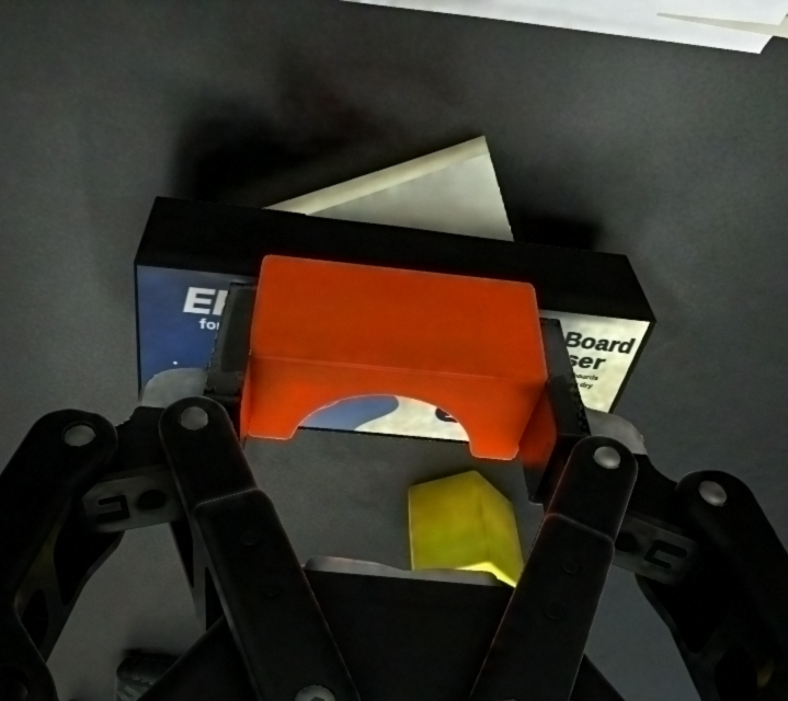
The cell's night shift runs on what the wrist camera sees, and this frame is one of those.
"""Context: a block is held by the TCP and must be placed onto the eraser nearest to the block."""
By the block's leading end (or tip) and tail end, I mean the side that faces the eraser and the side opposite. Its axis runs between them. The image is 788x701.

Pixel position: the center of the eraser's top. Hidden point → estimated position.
(391, 370)
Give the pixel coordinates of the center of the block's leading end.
(392, 311)
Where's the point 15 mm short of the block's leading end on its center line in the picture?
(391, 360)
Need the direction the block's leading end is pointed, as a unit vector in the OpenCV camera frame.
[0.02, -0.74, 0.67]
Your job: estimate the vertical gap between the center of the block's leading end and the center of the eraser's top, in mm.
5.4
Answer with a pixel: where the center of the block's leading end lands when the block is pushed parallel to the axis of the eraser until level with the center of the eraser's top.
(391, 297)
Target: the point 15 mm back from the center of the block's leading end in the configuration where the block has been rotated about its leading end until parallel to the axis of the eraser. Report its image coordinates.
(395, 354)
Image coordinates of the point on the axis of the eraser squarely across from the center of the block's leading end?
(392, 385)
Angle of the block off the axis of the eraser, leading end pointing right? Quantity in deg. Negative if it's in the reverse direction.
3
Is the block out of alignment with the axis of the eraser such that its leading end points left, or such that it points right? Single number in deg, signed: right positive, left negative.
3
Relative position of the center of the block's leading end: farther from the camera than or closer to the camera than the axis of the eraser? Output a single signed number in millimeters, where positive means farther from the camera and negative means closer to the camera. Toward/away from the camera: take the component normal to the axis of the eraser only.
-23.6
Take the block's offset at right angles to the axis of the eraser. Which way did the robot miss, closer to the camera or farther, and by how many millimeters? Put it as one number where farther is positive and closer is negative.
-23.6 mm
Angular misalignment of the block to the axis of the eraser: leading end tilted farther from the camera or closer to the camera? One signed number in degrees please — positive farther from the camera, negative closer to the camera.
-7
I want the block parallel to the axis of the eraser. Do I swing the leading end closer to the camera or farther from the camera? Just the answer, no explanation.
farther
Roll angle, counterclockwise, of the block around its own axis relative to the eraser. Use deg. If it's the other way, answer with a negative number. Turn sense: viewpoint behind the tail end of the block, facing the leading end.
2
